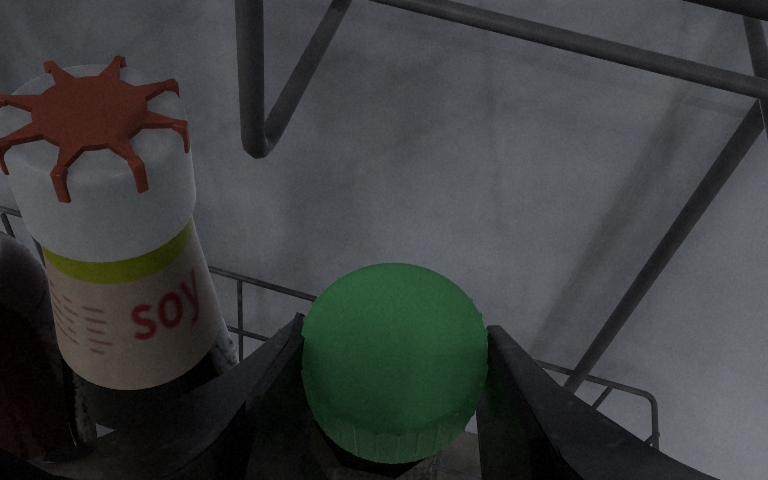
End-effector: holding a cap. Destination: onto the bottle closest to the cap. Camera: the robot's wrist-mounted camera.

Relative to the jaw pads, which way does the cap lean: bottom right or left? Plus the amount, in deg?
0°

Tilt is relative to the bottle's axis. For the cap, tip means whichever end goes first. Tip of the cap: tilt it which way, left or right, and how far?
6° to the left

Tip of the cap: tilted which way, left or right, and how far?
6° to the right

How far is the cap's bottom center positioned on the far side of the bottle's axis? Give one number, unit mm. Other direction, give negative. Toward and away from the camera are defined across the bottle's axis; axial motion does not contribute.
-0.8

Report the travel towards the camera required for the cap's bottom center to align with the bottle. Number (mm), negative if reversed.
-0.8

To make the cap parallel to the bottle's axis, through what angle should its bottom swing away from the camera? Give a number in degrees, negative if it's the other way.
-6

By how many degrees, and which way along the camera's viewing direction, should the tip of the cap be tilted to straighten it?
6° toward the camera

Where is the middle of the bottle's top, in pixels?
[381, 412]

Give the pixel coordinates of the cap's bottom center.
[392, 377]

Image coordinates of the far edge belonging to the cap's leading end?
[413, 303]

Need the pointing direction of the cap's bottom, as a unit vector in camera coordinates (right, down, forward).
[-0.01, 0.59, 0.81]

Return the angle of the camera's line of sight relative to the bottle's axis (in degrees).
27

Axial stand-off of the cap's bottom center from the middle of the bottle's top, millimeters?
18.0 mm

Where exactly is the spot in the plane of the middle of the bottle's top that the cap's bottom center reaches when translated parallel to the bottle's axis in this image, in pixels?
[381, 415]
